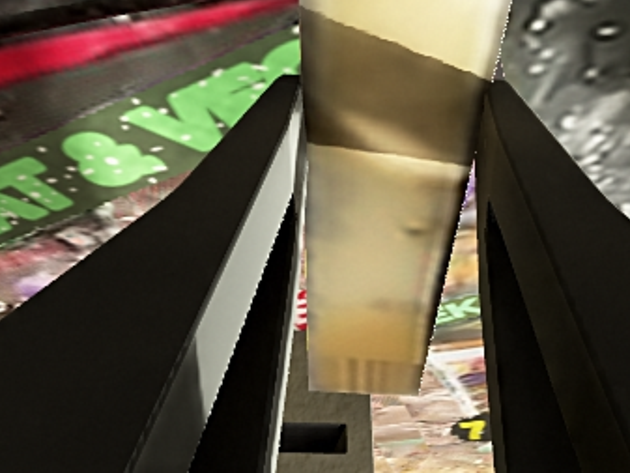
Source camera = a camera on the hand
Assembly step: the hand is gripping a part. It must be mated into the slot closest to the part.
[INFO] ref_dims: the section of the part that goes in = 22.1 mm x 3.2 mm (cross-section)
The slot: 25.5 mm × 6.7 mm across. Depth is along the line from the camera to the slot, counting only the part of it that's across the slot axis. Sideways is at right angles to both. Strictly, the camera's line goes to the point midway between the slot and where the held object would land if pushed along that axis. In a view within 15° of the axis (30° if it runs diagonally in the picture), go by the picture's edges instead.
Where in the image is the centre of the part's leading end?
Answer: (363, 387)
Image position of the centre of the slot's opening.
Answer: (291, 437)
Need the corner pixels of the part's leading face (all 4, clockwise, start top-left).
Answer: (309, 376), (418, 382), (418, 398), (308, 392)
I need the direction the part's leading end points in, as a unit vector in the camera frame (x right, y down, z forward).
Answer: [-0.04, 0.66, 0.75]
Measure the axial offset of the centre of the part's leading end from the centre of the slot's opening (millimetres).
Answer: 33.9
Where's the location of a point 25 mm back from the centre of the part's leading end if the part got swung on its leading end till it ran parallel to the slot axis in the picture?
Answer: (389, 332)
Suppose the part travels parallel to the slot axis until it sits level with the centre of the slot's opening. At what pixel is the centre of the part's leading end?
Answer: (335, 446)
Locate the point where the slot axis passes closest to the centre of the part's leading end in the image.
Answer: (313, 376)
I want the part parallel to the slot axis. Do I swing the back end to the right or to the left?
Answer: right
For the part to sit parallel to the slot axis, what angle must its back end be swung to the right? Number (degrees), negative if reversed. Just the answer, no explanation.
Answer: 7.6
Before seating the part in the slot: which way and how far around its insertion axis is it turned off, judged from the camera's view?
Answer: clockwise 4.8°
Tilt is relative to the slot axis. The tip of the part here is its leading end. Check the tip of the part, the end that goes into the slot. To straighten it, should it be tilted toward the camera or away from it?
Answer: Toward the camera
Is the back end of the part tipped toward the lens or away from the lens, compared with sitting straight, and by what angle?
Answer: Toward the lens, 5.4°
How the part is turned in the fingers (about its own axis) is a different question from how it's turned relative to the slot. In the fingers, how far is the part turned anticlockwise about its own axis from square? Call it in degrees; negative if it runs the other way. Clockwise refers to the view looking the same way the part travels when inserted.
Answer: -0.7
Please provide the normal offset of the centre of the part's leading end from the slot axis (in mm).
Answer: 10.2
